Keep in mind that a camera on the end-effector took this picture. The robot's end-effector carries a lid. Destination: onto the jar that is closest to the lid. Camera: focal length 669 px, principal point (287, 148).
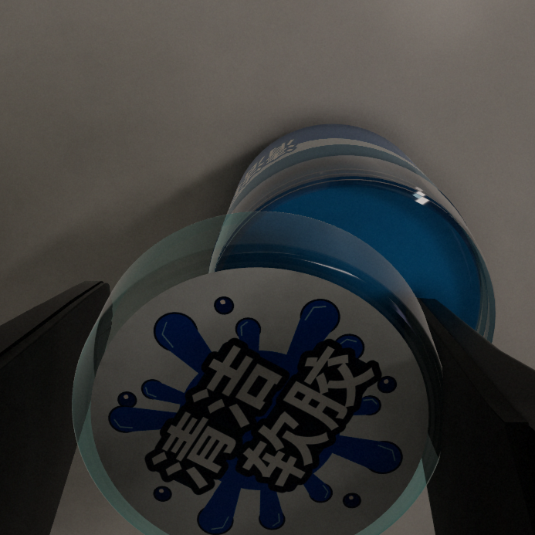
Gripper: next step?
Tilt the lid's rear end 4° nearer to the camera, pivoting on its leading end. Move the lid 18.3 mm to the right and 1.6 mm nearer to the camera. Then push it straight on.
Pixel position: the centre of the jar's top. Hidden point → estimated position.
(350, 321)
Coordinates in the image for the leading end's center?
(263, 369)
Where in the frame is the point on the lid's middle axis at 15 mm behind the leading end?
(259, 419)
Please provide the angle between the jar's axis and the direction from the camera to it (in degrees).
26°
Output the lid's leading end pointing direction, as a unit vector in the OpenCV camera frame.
[0.01, -0.26, 0.97]
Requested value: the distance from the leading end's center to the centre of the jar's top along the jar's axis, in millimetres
15.4 mm
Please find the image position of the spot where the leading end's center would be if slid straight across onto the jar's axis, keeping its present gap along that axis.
(357, 357)
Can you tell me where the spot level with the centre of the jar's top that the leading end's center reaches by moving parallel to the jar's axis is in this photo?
(266, 332)
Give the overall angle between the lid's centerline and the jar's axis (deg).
4°
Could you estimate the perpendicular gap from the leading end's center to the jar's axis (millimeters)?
18.4 mm
